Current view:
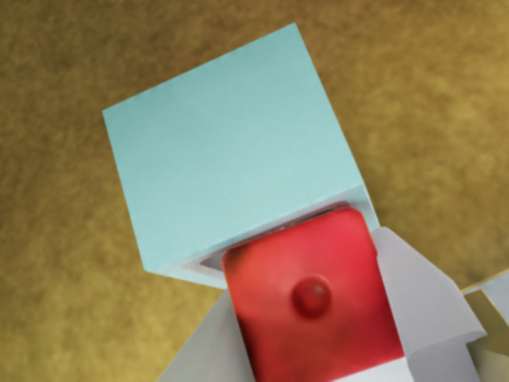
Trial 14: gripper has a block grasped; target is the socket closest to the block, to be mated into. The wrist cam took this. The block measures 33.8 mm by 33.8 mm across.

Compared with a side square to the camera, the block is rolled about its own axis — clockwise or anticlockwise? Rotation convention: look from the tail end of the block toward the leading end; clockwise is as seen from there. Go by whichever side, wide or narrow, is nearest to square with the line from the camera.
anticlockwise

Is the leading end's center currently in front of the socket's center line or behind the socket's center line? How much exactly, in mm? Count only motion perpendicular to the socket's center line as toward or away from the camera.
5 mm in front

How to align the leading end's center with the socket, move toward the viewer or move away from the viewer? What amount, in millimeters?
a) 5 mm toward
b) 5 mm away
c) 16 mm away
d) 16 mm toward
b

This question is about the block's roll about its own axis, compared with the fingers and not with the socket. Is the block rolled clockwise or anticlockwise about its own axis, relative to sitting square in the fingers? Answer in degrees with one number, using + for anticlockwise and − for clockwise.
-5

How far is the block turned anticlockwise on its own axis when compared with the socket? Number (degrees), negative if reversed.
-5

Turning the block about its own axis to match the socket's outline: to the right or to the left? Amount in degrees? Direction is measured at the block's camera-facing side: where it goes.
5 deg left

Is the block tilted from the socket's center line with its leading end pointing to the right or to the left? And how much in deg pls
1 deg right

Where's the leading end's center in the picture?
(295, 238)

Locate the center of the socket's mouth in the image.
(280, 246)

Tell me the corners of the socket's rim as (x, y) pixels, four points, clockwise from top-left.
(195, 263), (333, 207), (350, 232), (238, 276)

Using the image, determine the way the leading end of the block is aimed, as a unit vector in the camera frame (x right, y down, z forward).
[-0.30, -0.89, 0.35]

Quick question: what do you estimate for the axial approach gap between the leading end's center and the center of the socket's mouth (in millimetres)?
1

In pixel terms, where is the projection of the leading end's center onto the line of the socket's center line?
(280, 248)

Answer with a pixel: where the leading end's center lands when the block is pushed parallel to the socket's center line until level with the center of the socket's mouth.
(294, 236)

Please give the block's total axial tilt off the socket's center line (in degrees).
1
